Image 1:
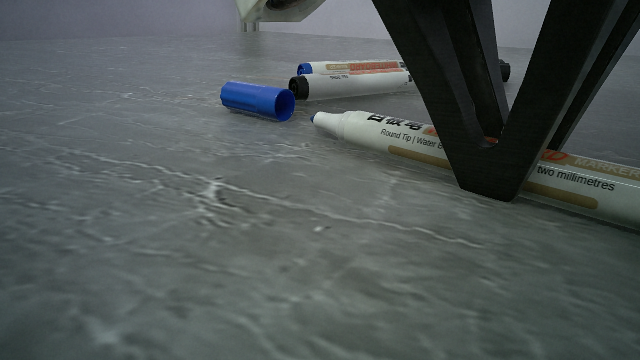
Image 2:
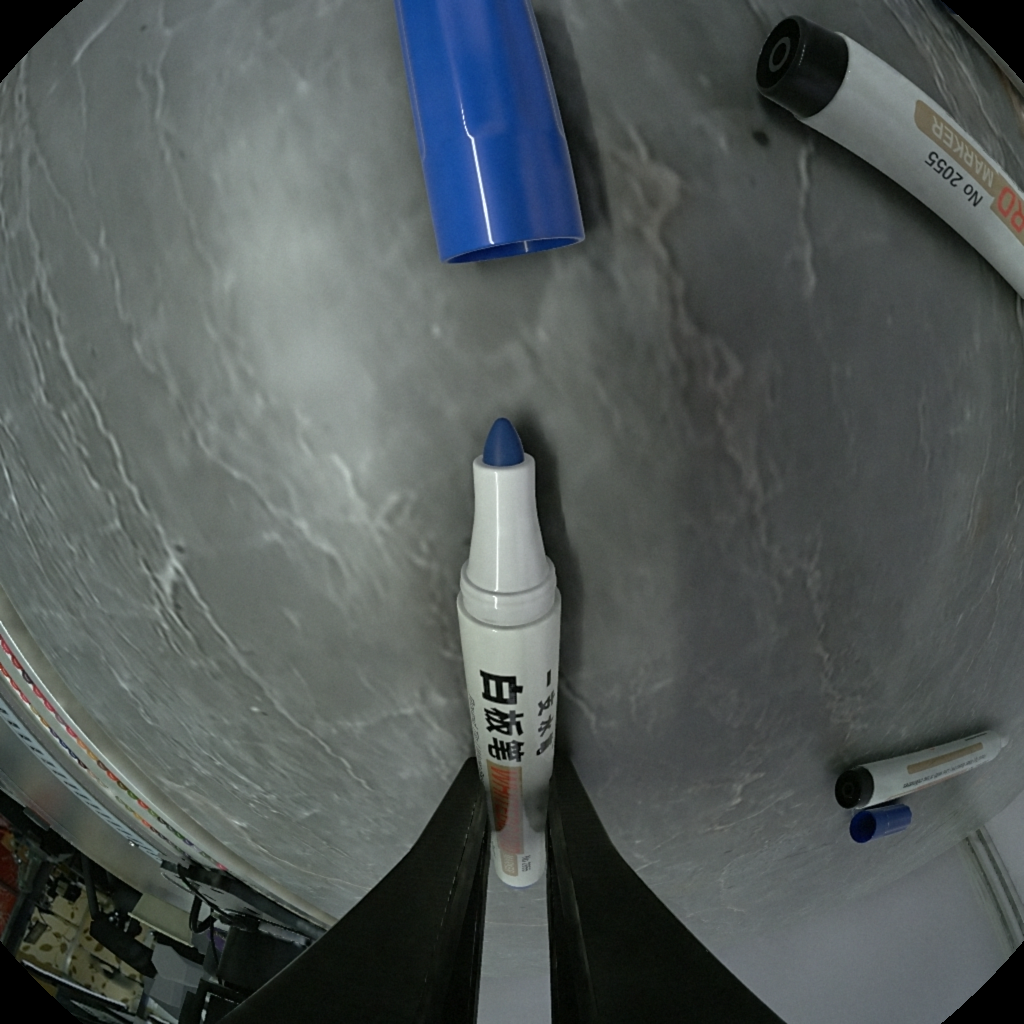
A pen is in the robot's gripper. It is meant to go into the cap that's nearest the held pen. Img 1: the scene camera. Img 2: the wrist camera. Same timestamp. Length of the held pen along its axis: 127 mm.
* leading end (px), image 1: [310, 118]
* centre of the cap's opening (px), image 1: [284, 105]
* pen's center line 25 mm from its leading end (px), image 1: [358, 129]
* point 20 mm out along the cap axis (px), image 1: [322, 112]
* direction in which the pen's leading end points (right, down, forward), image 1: [-0.71, -0.27, 0.65]
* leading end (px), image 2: [502, 417]
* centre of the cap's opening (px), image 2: [512, 250]
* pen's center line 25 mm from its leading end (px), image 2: [509, 604]
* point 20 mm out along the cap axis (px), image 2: [544, 440]
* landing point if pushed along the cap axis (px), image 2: [472, 259]
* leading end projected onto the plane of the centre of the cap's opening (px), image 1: [278, 111]
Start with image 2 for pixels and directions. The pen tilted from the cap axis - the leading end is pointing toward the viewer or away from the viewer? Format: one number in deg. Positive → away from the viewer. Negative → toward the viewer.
+1
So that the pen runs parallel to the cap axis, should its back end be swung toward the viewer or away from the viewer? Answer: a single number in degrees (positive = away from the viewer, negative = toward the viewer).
+1
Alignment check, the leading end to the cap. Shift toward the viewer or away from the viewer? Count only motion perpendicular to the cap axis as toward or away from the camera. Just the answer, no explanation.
toward
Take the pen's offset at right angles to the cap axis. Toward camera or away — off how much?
2 mm away from the camera.
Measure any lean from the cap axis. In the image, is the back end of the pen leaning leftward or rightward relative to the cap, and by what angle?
Leftward, 8°
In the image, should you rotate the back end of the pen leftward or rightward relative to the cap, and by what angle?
Rightward, 8°
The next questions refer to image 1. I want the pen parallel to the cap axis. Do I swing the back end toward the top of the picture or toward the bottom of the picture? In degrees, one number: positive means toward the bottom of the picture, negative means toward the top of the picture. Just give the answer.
-2
